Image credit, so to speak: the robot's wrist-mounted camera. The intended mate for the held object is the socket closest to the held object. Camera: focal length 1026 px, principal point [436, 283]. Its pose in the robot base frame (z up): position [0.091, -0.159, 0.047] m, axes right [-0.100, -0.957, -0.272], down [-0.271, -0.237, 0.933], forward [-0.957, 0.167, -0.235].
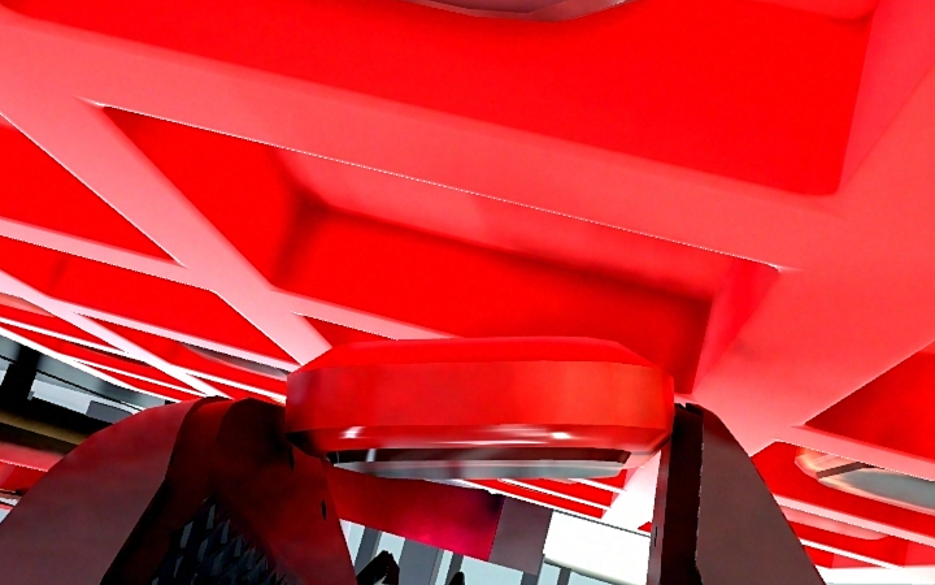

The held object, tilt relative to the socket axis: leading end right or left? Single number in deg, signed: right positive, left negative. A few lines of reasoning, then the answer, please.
Leading end at [486, 368]
10 mm back along its center line: [487, 476]
If it were straight, that would be at [457, 472]
The difference has a component of 29.5 px right
At about 10.91 px/mm, that's 29.5 / 10.91 = 2.7 mm
Its rear end leans asin(2.7 / 10) = 16° that way, so its leading end points left
So: -16

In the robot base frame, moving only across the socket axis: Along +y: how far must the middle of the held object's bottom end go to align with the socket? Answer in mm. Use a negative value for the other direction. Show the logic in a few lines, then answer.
Move right ≈ -5.0 mm, along [-0.13, -0.99, 0.00]
Move to the far side ≈ -0.4 mm, along [-0.99, 0.13, 0.00]
y: -5.0 × -0.99 + -0.4 × 0.13 = 4.9 mm
So: 4.9

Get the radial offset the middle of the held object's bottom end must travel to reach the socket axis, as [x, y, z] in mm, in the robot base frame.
[1.0, 4.9, 0.0]

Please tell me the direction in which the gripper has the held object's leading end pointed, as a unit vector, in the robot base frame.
[0.04, 0.27, -0.96]
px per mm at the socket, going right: 10.5
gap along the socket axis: 7.1 mm
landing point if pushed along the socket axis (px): [505, 298]
